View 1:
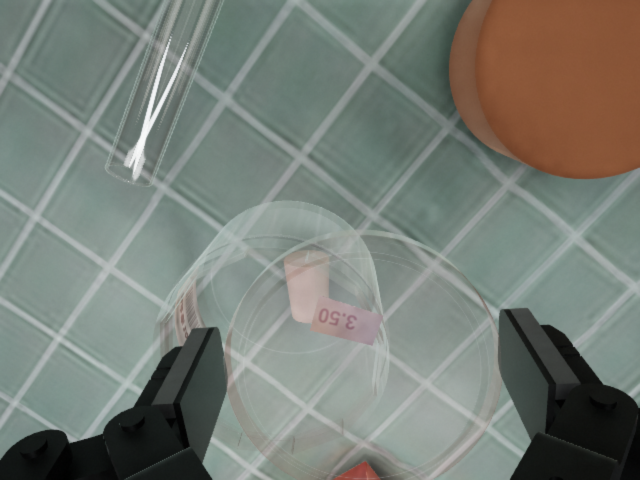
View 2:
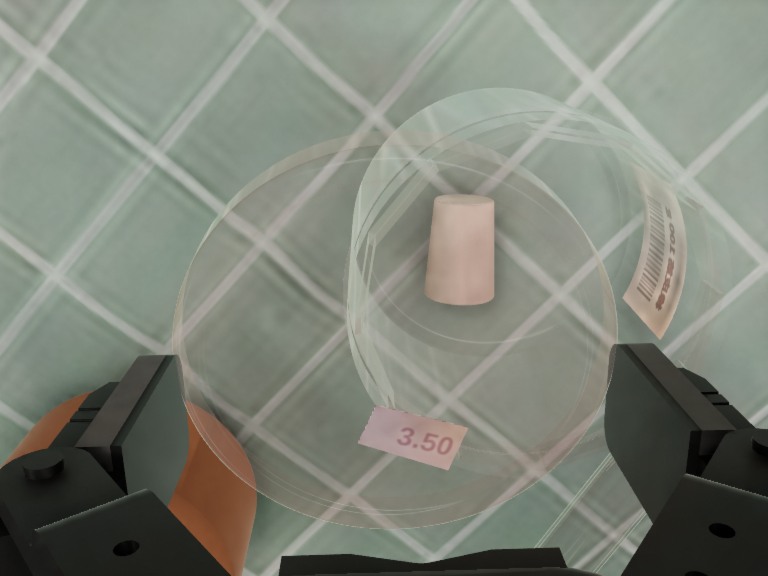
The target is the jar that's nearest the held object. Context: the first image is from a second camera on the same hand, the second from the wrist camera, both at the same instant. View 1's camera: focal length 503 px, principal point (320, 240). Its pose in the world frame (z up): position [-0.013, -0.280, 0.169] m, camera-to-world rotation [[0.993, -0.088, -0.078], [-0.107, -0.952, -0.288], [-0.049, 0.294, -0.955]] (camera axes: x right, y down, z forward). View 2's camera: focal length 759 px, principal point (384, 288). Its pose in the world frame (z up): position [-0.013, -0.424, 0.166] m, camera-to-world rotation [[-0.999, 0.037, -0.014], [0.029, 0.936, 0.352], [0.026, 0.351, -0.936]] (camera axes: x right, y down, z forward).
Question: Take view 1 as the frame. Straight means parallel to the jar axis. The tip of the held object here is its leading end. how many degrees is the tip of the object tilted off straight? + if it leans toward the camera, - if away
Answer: -6°
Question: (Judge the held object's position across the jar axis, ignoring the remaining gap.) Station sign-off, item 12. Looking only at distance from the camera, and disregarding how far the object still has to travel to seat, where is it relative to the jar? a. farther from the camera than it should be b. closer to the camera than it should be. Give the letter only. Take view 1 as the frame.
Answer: b
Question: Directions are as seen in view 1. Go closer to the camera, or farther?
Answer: Farther.
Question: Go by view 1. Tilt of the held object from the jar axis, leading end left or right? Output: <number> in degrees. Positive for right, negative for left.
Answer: 1
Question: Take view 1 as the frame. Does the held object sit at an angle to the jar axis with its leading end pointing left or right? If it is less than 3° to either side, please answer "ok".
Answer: ok
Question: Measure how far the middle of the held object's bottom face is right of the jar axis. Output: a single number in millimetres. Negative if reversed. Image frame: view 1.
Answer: 29
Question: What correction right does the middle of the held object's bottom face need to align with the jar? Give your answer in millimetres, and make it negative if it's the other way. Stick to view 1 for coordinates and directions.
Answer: -29
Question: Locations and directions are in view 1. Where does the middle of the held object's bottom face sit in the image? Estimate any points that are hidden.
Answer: (360, 358)
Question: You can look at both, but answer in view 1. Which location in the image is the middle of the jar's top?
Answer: (270, 360)
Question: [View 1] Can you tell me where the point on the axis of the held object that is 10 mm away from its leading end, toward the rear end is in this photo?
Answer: (360, 373)
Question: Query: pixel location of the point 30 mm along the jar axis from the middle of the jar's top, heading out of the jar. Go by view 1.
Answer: (254, 417)
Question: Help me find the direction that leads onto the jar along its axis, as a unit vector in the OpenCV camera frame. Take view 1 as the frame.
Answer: [0.05, -0.29, 0.95]
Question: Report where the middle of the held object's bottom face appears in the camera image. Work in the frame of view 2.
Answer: (394, 336)
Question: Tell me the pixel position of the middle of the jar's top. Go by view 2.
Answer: (539, 314)
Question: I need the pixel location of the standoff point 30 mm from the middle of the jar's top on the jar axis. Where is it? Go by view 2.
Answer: (578, 383)
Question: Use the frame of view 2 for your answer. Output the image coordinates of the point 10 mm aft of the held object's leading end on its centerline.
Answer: (396, 363)
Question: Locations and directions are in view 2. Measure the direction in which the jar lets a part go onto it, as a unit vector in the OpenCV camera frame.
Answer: [-0.03, -0.35, 0.94]
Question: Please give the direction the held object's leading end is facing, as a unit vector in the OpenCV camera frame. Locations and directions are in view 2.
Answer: [-0.03, -0.45, 0.89]
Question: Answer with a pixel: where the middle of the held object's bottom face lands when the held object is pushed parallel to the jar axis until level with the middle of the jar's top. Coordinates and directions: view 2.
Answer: (393, 326)
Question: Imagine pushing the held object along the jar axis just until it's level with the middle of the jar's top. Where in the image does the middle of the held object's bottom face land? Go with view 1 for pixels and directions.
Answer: (359, 350)
